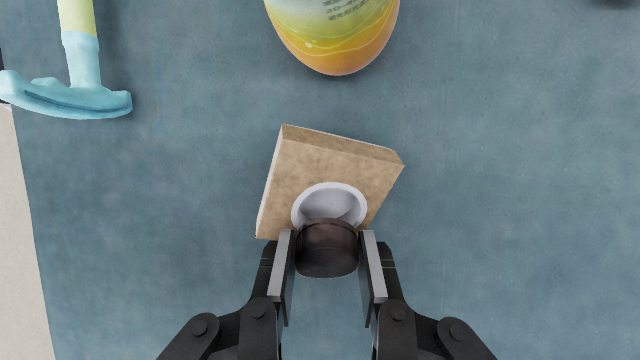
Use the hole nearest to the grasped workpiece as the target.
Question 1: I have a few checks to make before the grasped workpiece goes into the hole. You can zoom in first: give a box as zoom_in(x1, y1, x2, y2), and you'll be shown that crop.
zoom_in(260, 150, 390, 280)
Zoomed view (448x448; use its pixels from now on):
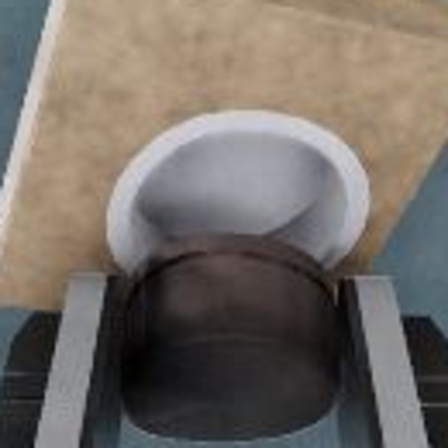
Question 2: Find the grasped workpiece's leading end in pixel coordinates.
[227, 294]
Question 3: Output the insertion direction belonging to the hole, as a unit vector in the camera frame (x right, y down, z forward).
[-0.13, -0.61, 0.79]
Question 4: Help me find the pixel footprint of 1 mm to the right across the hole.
6.9
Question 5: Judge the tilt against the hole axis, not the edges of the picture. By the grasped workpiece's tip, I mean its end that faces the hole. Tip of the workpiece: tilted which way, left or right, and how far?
8.0° to the right
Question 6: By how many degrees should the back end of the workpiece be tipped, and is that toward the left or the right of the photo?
8.0°, toward the right.
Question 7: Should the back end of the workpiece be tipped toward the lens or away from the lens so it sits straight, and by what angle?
Toward the lens, 5.9°
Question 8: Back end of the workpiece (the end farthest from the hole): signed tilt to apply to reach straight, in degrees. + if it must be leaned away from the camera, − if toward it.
-5.9°
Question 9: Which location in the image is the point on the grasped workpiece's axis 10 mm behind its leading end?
[228, 354]
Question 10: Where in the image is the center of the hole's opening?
[236, 217]
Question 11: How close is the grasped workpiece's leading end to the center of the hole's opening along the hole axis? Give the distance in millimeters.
4.9 mm
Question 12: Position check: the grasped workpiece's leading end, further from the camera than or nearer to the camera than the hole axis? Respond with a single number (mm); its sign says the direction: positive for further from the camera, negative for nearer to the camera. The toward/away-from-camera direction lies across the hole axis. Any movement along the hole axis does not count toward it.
10.3
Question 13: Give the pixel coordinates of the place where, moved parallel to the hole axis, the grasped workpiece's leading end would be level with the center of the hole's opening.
[222, 269]
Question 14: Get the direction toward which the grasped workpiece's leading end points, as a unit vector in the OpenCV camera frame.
[0.00, -0.70, 0.71]
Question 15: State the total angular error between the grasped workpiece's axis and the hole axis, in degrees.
9.9
